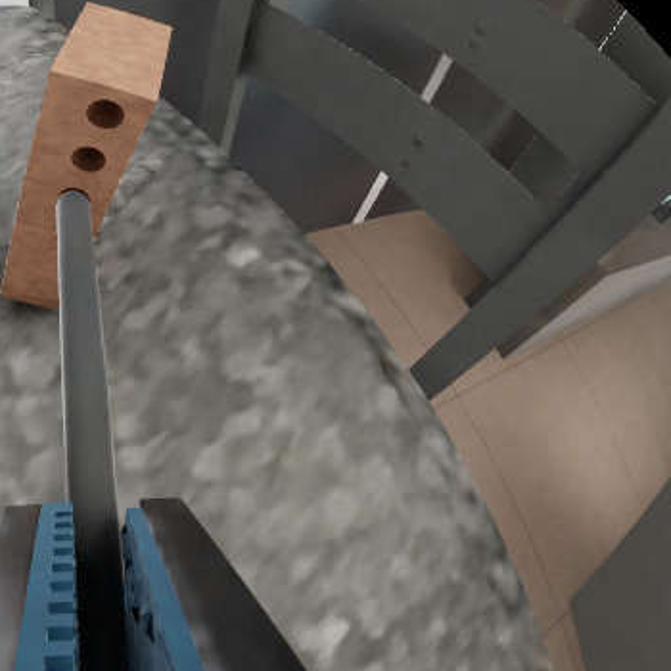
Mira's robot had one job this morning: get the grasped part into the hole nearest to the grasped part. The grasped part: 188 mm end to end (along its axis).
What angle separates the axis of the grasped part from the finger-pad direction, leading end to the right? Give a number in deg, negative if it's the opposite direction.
0
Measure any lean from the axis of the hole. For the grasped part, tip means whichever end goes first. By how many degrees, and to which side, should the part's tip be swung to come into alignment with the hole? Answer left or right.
10 degrees, right
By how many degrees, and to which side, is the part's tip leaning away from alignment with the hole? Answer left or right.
10 degrees, left
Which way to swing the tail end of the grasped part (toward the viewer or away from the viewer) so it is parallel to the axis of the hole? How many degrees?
12° away
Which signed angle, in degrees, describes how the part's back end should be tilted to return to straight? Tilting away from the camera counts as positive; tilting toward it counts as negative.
+12°
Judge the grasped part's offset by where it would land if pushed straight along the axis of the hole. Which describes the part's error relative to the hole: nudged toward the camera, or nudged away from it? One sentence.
It's nudged toward the camera.
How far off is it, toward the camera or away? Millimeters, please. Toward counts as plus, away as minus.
+2.3 mm
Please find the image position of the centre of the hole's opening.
(88, 159)
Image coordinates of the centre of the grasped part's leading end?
(72, 200)
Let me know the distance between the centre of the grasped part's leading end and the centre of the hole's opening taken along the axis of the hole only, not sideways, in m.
0.0200
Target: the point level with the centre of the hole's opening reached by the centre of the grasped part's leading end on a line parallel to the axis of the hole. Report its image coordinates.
(87, 152)
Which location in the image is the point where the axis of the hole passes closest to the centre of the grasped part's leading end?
(74, 207)
